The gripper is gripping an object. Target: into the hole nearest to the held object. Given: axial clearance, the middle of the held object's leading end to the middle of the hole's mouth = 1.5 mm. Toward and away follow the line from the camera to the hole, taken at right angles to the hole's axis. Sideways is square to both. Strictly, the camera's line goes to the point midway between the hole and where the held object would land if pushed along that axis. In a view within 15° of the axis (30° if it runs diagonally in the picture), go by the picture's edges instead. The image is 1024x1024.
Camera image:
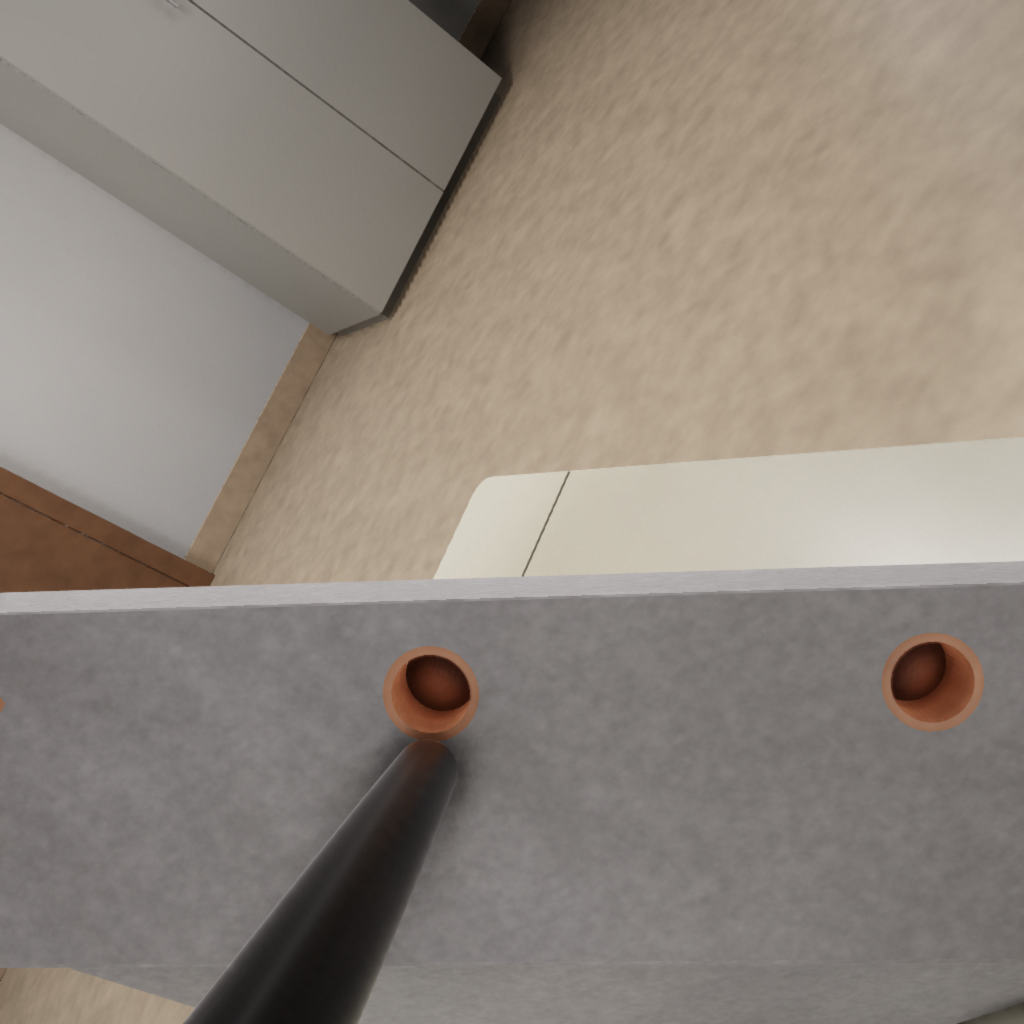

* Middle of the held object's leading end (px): (428, 767)
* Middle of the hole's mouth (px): (430, 694)
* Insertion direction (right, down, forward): [0.07, -0.07, 0.99]
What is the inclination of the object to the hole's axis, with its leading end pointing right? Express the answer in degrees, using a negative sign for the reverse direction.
2
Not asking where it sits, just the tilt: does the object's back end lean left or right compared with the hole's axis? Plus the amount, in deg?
Left, 2°
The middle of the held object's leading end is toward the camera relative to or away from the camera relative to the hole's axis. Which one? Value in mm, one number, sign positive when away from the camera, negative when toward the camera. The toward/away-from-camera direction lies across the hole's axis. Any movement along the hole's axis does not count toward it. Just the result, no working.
9.5
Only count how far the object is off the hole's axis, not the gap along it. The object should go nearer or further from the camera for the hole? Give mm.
Nearer, 9.5 mm.
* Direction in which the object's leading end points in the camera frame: [0.09, -0.06, 0.99]
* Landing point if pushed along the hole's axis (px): (430, 764)
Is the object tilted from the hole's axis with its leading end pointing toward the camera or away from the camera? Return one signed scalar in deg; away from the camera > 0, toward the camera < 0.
0
